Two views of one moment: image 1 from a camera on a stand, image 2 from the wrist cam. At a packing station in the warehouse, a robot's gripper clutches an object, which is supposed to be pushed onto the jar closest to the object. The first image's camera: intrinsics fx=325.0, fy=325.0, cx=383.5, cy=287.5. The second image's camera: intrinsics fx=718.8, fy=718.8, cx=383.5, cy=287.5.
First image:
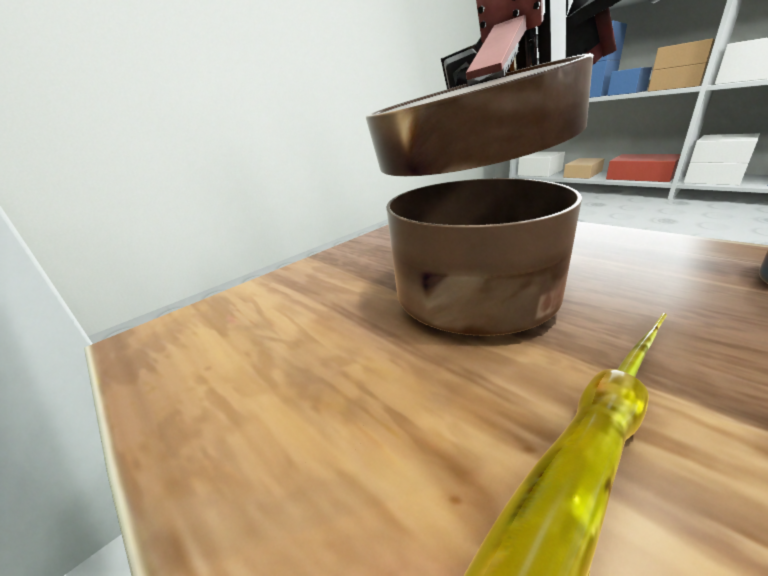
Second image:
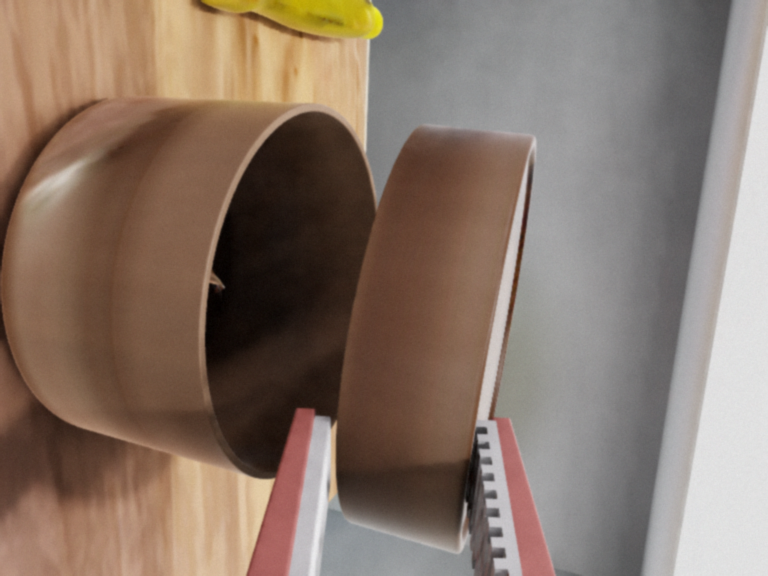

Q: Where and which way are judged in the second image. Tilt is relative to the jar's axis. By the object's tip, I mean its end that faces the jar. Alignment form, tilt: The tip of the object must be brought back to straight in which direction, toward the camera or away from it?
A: The tip must be brought back 8.0° away from the camera.

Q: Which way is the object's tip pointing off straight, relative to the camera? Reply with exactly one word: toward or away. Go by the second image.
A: toward

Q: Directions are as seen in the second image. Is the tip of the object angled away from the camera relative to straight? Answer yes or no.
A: no

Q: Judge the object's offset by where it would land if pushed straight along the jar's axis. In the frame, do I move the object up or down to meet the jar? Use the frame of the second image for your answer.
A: up

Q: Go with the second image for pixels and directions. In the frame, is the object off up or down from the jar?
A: down

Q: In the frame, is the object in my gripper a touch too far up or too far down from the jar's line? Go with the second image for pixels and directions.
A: down
